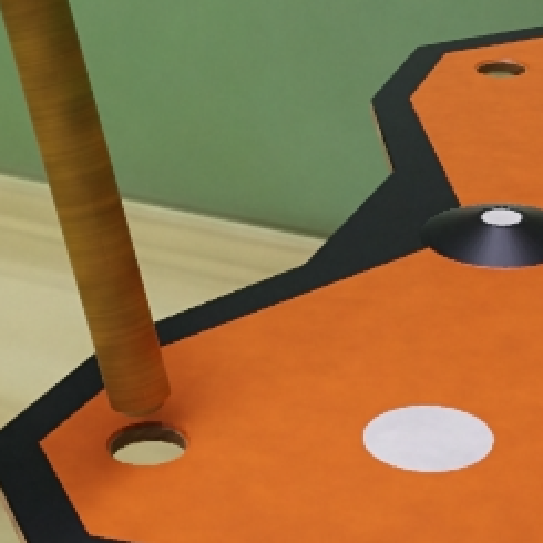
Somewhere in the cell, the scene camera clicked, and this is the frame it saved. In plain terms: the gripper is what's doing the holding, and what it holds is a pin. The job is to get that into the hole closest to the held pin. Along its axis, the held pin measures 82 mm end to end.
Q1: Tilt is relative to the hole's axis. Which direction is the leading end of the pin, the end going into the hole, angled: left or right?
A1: right
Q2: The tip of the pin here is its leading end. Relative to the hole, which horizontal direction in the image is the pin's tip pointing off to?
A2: Right
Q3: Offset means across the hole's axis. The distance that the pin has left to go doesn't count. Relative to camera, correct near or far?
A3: Near
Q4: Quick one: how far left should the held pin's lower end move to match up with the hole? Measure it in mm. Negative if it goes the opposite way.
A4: -0.3
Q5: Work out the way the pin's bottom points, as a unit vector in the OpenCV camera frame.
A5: [0.24, 0.91, 0.34]
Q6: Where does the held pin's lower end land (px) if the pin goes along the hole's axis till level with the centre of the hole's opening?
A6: (145, 433)
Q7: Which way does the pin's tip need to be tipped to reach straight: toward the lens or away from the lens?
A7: Away from the lens, by 6°.
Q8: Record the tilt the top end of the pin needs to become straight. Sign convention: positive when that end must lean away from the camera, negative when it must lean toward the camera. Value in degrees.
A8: -6°
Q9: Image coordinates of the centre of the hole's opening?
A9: (148, 443)
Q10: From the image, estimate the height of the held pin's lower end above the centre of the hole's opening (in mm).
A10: 3.8
